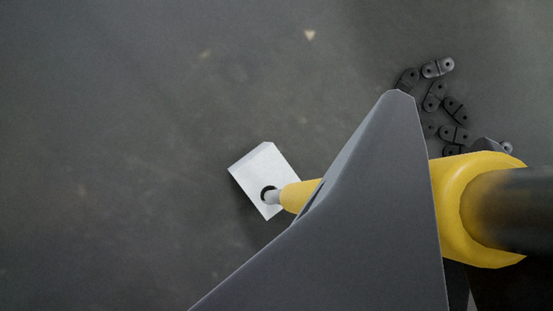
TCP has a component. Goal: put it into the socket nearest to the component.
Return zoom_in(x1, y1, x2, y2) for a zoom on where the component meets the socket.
zoom_in(220, 140, 320, 240)
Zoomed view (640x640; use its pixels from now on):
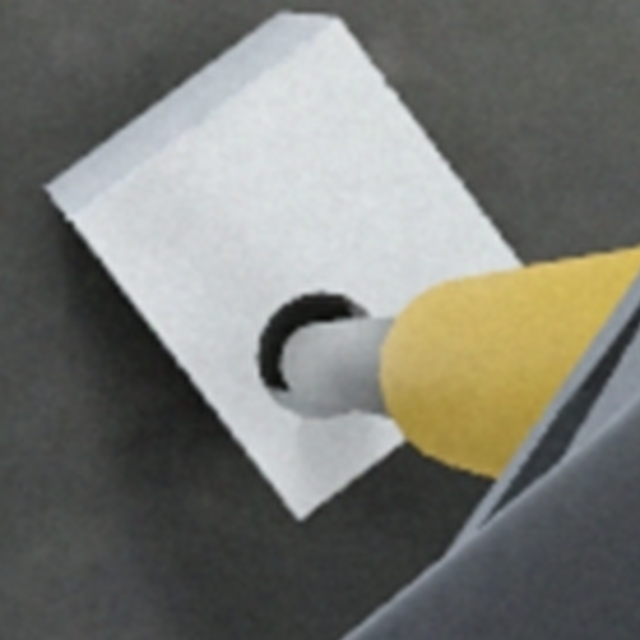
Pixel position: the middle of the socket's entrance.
(321, 355)
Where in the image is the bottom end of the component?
(320, 363)
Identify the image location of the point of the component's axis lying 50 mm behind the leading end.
(385, 366)
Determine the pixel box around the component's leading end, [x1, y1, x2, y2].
[280, 323, 359, 402]
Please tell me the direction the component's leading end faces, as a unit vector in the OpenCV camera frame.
[-0.10, 0.08, 0.99]
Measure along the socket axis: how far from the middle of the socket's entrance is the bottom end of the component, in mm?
Can't tell exactly from nearly end-on: roughly 0 to 17 mm. A side view would help.
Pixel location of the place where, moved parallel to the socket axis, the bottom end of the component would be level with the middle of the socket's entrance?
(318, 361)
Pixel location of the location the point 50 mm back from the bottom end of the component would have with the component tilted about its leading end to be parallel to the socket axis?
(419, 453)
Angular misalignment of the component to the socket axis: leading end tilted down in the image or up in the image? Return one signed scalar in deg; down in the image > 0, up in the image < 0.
7
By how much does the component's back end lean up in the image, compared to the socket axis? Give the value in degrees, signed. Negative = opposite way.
7
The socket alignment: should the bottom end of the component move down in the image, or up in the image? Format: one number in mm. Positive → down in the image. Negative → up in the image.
-0.5
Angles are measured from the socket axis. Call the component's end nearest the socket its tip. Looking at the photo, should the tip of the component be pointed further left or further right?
It should be pointed further left.
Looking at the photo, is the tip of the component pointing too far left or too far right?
It's pointing too far right.
